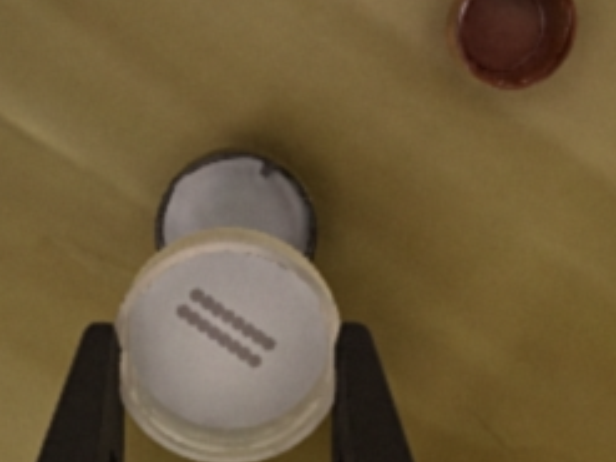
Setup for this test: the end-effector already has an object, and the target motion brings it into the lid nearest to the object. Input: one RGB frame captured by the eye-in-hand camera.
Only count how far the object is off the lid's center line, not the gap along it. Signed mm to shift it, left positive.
1 mm
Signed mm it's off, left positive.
-1 mm
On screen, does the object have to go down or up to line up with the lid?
Down
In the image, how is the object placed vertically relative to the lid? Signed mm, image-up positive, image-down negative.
+13 mm
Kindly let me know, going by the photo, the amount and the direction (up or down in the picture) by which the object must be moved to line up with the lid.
Down, 13 mm
